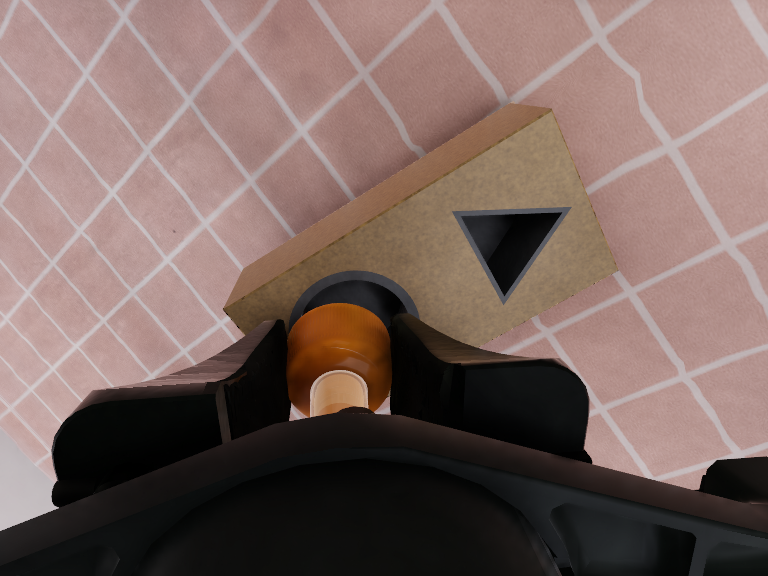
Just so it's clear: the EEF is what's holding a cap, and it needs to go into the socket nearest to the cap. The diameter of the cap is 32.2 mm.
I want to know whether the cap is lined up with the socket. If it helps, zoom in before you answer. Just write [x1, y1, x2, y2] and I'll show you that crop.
[220, 210, 480, 470]
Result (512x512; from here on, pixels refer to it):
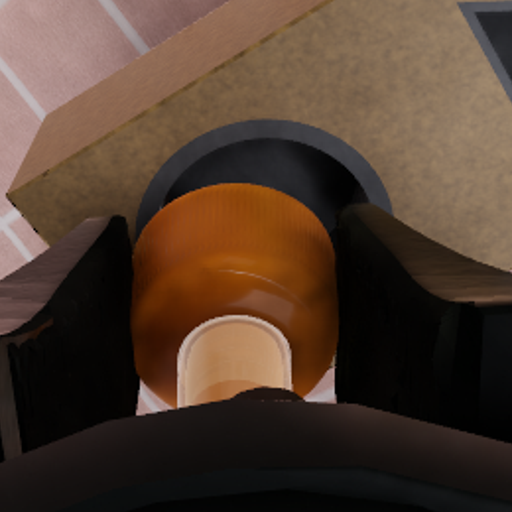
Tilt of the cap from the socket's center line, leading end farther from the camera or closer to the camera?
Closer
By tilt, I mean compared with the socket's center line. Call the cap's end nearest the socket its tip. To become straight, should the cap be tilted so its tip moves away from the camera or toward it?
It should be tilted so its tip moves away from the camera.
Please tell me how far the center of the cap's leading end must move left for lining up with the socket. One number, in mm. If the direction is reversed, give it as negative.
-5.4
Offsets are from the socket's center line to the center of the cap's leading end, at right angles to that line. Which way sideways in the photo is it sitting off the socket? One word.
left
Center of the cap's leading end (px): [234, 267]
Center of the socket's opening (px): [266, 239]
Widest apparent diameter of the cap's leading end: 202 px
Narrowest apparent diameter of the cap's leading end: 168 px
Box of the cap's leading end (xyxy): [133, 179, 334, 347]
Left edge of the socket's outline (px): [155, 244]
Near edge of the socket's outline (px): [263, 138]
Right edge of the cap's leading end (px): [335, 263]
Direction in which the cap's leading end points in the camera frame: [-0.08, -0.46, 0.89]
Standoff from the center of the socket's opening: 9.3 mm
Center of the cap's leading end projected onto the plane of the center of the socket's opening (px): [234, 239]
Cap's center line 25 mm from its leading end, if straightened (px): [234, 361]
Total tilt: 4°
